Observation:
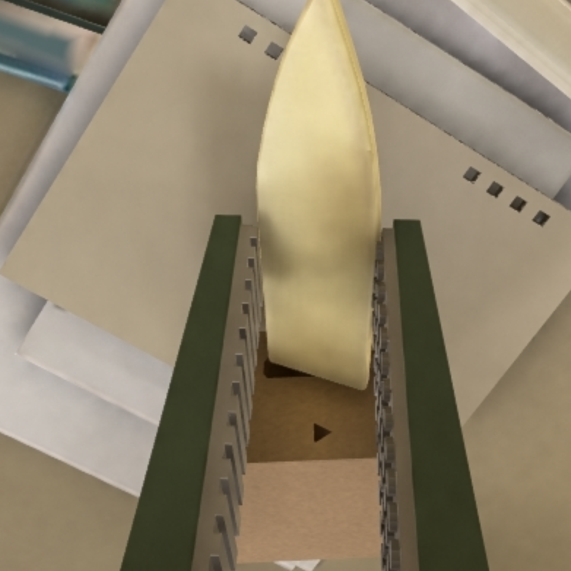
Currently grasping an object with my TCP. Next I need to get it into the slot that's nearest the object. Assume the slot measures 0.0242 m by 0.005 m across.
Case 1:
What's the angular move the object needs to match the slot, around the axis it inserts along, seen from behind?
19.5 degrees counterclockwise
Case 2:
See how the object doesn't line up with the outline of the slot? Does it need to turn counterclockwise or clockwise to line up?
counterclockwise
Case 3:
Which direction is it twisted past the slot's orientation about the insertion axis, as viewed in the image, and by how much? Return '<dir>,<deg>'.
clockwise,19.5
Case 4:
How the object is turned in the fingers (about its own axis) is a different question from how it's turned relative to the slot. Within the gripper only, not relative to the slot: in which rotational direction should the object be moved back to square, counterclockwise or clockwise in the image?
Counterclockwise
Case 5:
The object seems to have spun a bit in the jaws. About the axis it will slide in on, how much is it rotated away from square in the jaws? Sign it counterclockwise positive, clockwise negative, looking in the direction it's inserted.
-16.2°
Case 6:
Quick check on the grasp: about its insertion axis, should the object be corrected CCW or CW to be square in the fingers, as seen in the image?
CCW
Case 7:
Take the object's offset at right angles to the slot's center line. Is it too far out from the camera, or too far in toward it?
Too far in toward the camera, 2 mm.
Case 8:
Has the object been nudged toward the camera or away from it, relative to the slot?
Toward it
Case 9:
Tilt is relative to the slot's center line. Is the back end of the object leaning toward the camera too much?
Yes
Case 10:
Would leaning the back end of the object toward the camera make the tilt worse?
Yes
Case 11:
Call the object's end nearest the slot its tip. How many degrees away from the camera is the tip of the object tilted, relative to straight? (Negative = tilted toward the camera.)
3.5°
